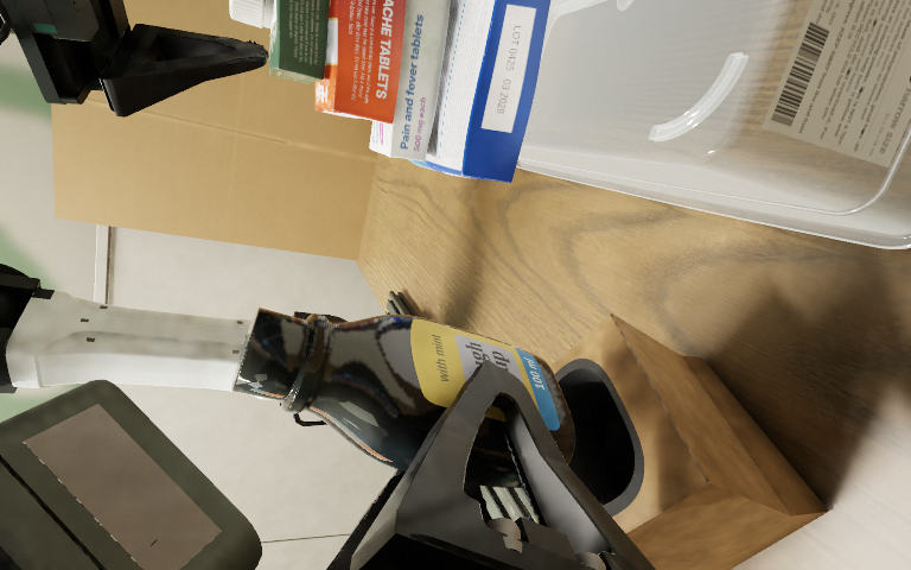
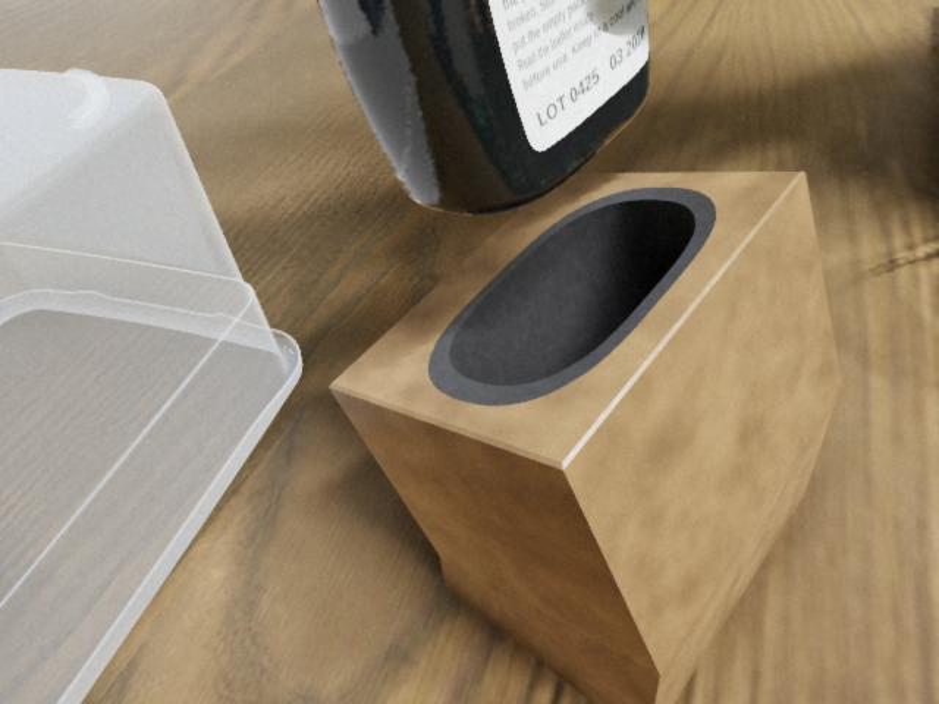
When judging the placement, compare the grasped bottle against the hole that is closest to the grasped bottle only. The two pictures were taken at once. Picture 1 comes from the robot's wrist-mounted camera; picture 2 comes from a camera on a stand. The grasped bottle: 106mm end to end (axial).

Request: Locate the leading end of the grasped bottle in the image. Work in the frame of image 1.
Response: [541, 418]
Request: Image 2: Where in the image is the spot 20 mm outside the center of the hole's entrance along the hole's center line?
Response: [537, 190]
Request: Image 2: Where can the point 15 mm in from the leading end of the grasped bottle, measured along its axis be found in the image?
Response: [511, 60]
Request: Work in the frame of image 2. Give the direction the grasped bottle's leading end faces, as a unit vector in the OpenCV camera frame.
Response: [0.27, 0.74, 0.62]
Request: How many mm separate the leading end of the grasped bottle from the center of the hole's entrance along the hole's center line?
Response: 27.1 mm
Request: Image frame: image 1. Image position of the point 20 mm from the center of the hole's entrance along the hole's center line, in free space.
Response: [551, 417]
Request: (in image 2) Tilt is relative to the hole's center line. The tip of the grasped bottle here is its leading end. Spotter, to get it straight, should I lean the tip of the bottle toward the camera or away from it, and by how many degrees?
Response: Toward the camera, 5.3°
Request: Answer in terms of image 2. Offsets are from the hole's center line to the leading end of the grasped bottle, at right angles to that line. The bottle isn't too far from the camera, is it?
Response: Yes, it is.
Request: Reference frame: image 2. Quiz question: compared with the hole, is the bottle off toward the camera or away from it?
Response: Away from it
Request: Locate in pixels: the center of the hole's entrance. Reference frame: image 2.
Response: [573, 282]
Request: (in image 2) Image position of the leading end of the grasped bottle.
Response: [532, 145]
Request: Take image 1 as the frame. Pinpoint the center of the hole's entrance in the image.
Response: [585, 431]
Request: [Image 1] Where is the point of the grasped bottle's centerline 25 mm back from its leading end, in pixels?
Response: [485, 405]
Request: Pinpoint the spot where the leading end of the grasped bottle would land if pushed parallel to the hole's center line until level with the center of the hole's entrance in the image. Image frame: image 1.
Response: [589, 437]
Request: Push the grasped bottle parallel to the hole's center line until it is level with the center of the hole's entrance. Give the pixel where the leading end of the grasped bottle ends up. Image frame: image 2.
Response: [580, 272]
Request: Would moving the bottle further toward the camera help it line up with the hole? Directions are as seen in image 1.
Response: No
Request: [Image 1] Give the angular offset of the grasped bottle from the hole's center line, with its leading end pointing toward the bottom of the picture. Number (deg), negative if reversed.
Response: -6.8
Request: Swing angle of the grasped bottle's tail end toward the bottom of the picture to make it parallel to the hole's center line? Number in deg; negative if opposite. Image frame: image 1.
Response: -6.8
